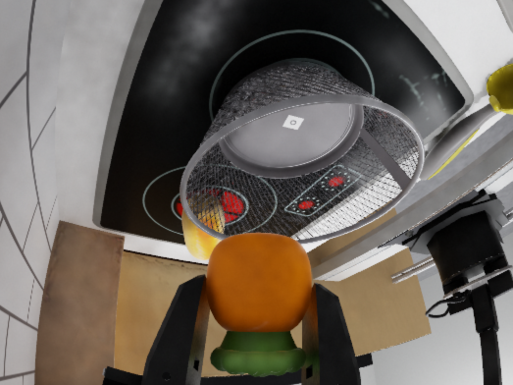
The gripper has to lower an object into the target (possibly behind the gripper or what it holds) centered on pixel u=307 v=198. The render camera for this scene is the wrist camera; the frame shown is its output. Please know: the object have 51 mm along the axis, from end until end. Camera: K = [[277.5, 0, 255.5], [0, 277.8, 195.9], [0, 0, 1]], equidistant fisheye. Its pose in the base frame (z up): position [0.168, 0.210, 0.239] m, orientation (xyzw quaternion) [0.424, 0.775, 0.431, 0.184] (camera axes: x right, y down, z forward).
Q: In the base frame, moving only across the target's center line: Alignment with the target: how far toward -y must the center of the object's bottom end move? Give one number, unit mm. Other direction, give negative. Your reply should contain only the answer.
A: -28.2

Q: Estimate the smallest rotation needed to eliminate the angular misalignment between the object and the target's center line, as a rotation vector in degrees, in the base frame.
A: [0, -9, 0]

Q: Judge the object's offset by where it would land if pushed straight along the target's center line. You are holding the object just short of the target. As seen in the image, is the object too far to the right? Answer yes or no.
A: No

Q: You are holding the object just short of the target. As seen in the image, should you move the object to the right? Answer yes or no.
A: Yes

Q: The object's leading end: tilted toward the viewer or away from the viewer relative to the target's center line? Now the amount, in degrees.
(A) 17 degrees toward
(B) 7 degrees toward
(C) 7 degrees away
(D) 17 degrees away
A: B

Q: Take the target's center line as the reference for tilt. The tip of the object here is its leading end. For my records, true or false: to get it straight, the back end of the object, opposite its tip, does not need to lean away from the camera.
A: True

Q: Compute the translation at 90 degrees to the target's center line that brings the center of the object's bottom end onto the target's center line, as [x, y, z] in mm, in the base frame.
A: [-5.7, 28.2, 0.0]

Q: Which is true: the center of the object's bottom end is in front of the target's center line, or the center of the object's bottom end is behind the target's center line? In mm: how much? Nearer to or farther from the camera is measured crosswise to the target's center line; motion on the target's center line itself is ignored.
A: 15.8 mm in front

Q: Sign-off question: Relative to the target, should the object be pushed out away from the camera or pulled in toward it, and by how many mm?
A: Out away from the camera, 15.8 mm

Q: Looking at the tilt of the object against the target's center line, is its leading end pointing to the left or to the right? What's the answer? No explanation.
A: Right

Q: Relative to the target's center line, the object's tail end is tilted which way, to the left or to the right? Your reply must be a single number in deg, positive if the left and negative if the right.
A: 6
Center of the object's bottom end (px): (259, 243)
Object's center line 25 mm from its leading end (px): (258, 305)
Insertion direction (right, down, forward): [-0.08, -0.82, 0.56]
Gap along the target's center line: 27.1 mm
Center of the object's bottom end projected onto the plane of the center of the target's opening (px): (253, 188)
